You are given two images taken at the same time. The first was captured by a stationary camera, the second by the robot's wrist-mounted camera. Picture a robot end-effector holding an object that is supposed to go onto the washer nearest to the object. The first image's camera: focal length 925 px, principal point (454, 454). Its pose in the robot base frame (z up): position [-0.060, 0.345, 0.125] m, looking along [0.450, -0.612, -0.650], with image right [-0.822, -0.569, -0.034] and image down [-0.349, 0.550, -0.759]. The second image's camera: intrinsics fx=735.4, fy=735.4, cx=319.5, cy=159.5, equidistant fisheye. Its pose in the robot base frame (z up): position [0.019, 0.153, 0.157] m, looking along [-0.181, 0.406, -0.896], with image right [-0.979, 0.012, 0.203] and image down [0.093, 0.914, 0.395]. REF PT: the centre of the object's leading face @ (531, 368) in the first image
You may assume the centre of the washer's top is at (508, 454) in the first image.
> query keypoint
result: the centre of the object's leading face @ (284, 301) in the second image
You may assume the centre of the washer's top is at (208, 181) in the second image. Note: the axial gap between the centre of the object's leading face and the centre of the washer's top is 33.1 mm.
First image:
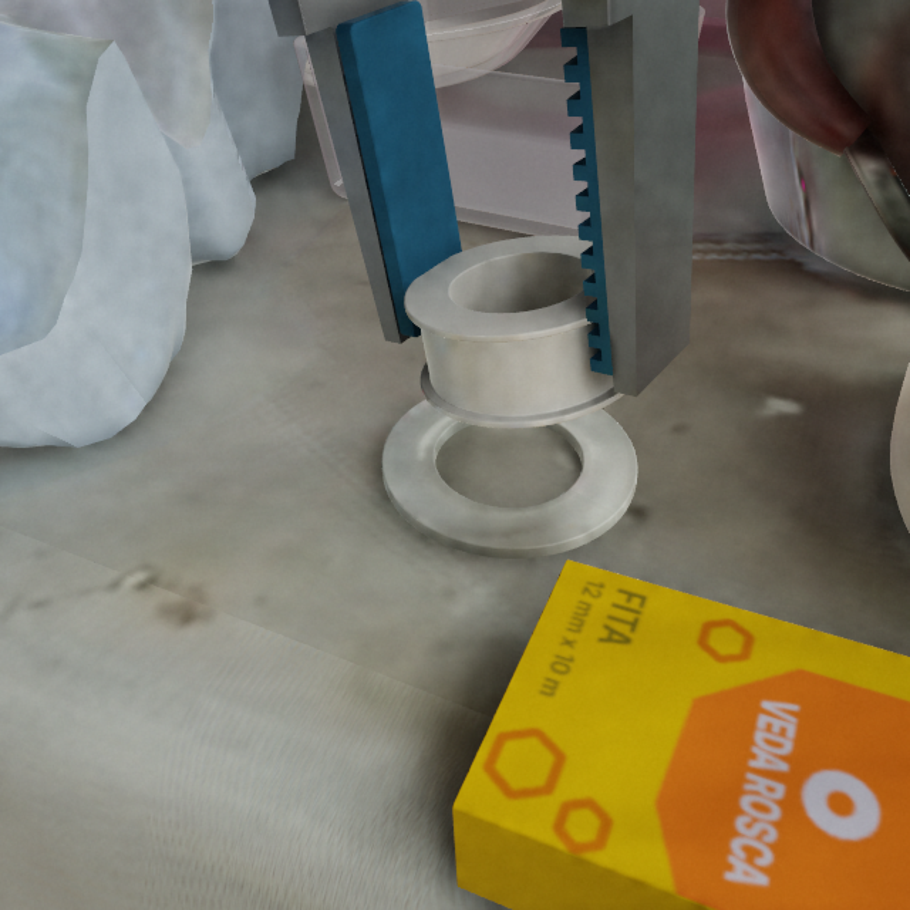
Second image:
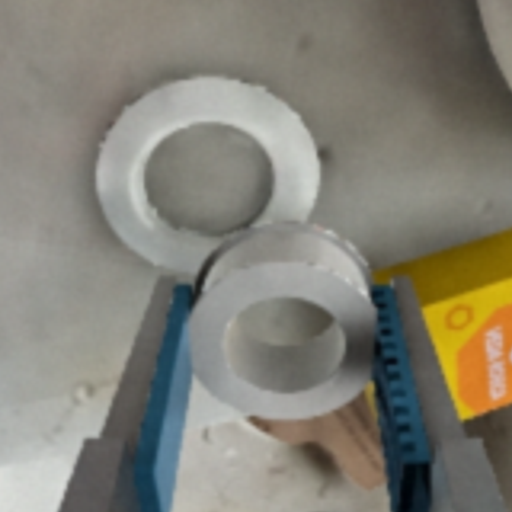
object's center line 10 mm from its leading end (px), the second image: (284, 330)
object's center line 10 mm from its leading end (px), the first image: (524, 312)

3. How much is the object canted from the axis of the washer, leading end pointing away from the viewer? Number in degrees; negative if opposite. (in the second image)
+3.0

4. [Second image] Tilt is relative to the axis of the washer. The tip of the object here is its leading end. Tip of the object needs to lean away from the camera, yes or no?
No
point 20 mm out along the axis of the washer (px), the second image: (214, 222)

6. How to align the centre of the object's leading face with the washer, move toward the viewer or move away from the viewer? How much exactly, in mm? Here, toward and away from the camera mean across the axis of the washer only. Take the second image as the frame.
13.9 mm toward

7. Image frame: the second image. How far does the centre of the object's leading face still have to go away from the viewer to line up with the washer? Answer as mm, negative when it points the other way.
-13.9
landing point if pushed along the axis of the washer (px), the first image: (527, 513)
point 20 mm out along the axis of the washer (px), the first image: (509, 373)

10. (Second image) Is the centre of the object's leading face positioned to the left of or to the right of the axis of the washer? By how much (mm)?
10.2 mm right

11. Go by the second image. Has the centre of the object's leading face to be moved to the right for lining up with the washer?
no
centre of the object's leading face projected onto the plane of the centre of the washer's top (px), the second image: (262, 223)

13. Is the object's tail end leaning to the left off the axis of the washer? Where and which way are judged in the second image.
yes

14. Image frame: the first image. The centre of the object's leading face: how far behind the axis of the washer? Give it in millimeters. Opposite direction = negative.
-16.8

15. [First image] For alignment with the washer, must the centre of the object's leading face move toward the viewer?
no
